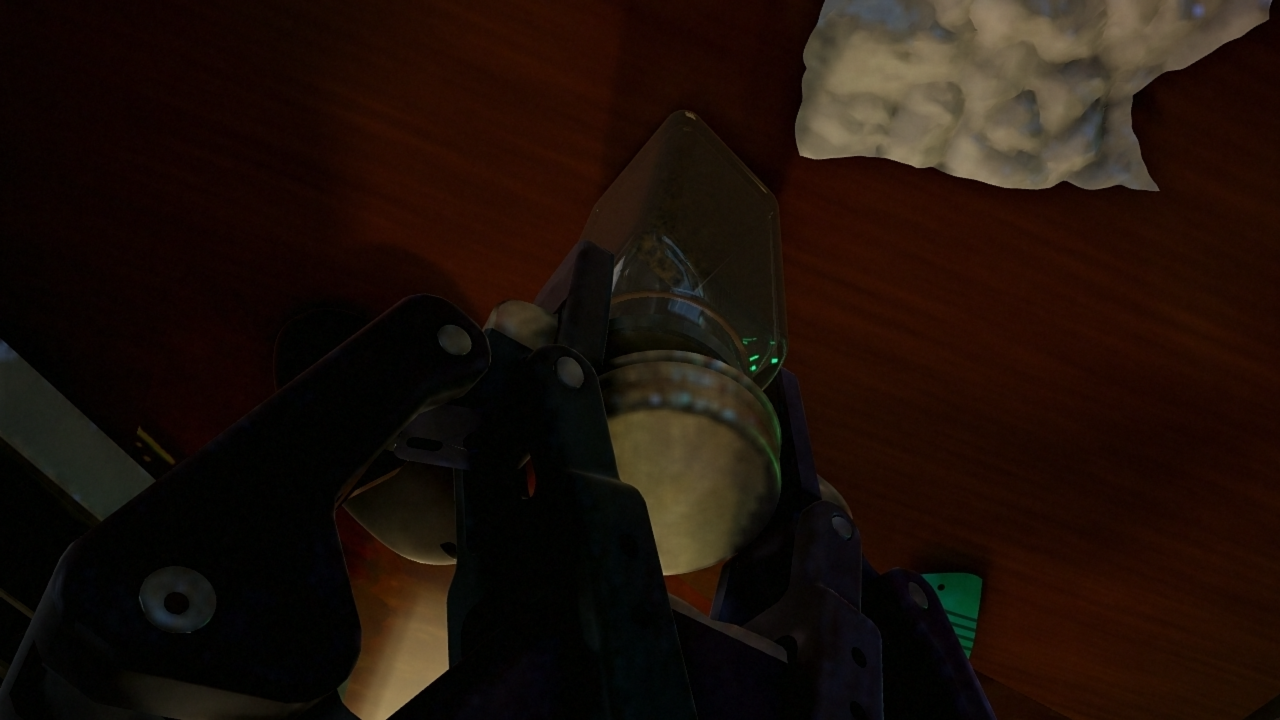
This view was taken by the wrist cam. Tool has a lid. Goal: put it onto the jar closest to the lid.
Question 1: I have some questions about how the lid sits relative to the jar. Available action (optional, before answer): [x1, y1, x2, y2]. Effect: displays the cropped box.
[410, 210, 820, 620]
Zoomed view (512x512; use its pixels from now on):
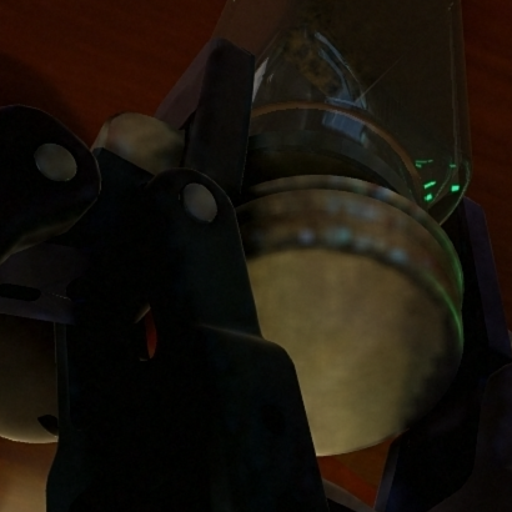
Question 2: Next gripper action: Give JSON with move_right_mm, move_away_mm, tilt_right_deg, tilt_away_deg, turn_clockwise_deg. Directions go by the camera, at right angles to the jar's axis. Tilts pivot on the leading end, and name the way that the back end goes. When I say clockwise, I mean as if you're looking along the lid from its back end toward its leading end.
{"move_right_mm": -3.8, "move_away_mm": -1.3, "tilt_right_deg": -4, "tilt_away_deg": -5, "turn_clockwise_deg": 0}
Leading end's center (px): x=312, y=299
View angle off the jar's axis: 39.3°
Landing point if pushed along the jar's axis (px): x=314, y=278
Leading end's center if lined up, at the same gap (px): x=288, y=289
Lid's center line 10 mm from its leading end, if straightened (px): x=308, y=345
